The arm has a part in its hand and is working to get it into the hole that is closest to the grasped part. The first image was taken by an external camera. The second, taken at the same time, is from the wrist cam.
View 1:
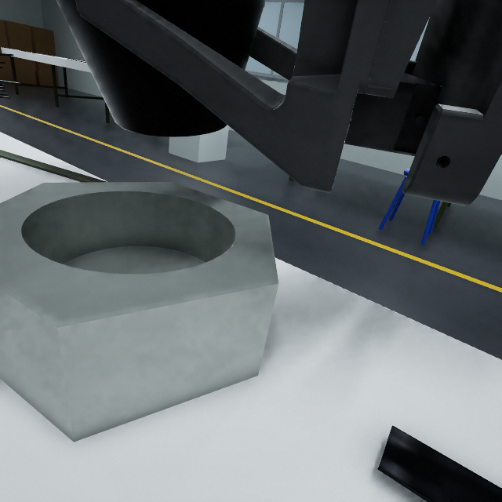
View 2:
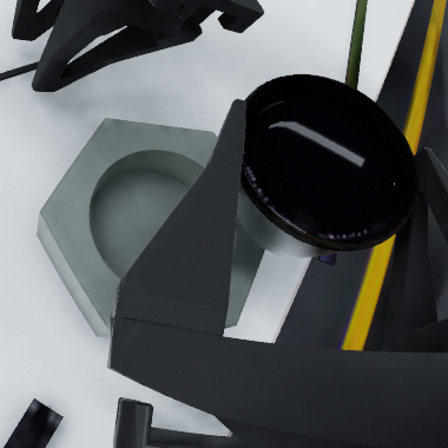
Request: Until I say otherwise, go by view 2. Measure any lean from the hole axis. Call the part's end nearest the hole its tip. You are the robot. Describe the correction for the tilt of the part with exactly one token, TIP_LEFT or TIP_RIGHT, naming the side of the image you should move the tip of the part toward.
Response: TIP_LEFT
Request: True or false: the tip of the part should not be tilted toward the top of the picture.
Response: False
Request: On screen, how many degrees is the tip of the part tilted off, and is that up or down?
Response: 3.8°, down
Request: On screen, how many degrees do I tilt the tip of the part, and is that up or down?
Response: 3.8°, up
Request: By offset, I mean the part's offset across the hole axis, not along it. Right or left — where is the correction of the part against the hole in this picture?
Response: Left
